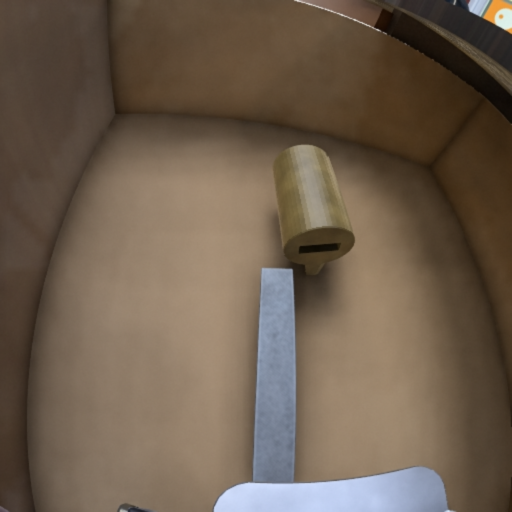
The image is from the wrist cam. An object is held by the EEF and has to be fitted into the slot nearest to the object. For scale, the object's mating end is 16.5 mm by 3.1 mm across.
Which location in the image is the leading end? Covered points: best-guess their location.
[276, 269]
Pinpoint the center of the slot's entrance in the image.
[319, 248]
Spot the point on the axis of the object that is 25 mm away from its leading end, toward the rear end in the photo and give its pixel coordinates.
[276, 319]
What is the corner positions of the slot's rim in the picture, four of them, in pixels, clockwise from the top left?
[299, 246], [341, 242], [338, 250], [298, 253]
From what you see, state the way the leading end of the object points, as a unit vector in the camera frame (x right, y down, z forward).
[0.03, -0.88, 0.48]
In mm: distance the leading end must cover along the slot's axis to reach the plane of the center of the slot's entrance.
7.3 mm
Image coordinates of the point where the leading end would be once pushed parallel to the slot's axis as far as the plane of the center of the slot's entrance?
[275, 256]
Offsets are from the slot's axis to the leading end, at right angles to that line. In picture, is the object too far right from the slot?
No
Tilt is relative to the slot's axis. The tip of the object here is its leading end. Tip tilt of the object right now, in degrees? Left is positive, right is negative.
-5°
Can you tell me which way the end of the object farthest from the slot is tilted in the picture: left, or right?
Left
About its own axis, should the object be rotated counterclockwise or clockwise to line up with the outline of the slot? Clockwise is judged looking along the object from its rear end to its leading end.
counterclockwise
